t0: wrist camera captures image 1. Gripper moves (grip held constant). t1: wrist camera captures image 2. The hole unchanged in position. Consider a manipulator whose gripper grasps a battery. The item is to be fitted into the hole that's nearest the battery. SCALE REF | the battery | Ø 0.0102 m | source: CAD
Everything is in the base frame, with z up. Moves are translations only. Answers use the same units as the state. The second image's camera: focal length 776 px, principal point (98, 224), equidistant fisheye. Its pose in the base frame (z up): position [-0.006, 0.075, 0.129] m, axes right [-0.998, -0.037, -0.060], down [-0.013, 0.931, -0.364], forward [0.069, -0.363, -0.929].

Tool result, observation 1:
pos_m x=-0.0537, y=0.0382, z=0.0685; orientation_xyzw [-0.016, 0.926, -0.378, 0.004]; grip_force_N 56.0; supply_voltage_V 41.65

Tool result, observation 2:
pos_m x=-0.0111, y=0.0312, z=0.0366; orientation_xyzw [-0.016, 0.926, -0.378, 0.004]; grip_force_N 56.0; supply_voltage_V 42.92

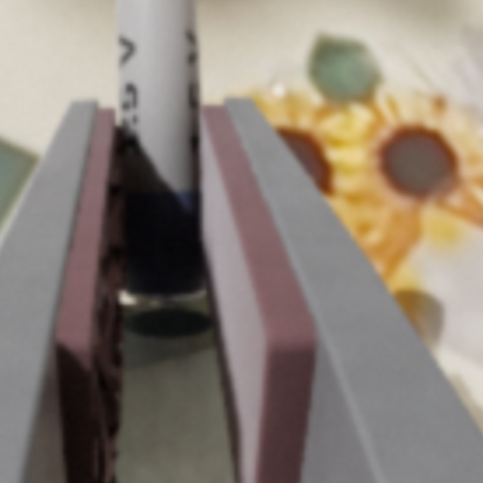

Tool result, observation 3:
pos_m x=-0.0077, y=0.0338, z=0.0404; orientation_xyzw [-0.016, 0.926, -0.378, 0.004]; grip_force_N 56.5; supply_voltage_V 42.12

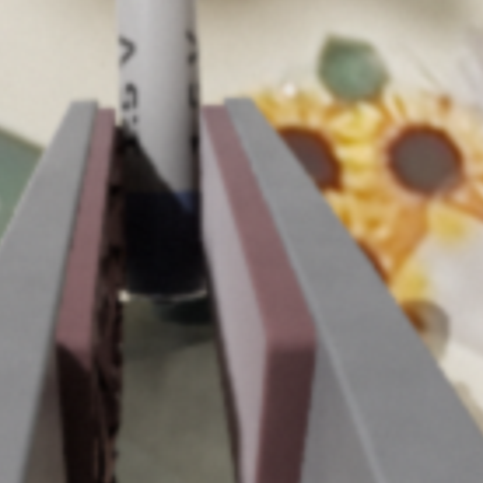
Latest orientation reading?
[-0.016, 0.926, -0.378, 0.004]
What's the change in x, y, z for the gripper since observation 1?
x=0.0460, y=-0.0044, z=-0.0281
